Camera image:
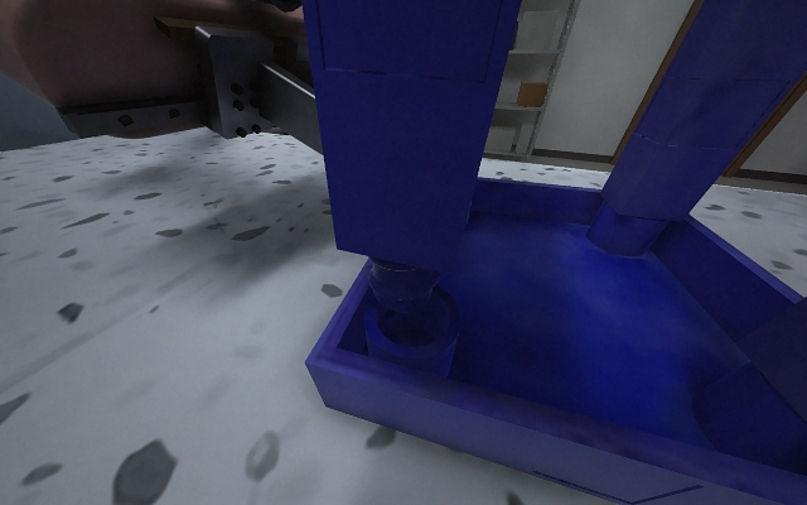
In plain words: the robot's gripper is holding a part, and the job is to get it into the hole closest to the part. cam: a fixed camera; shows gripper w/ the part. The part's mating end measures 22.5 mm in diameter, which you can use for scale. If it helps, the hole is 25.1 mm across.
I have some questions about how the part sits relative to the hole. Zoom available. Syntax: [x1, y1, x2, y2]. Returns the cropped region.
[190, 20, 620, 450]
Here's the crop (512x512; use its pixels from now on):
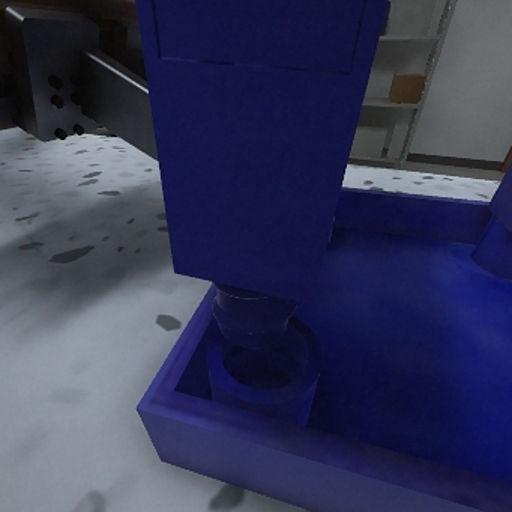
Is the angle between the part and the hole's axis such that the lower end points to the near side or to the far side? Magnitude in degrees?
0.3 degrees to the far side
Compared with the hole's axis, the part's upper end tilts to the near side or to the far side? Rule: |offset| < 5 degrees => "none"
none
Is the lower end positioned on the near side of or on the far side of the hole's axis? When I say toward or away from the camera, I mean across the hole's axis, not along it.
Far side
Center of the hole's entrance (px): [264, 349]
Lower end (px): [252, 322]
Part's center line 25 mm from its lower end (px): [258, 252]
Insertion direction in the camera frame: [-0.01, 0.79, 0.61]
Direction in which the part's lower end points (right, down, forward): [-0.06, 0.79, 0.62]
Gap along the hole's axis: 2.4 mm
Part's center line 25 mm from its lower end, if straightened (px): [253, 251]
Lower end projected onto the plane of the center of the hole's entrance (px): [252, 327]
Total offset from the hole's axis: 8.7 mm
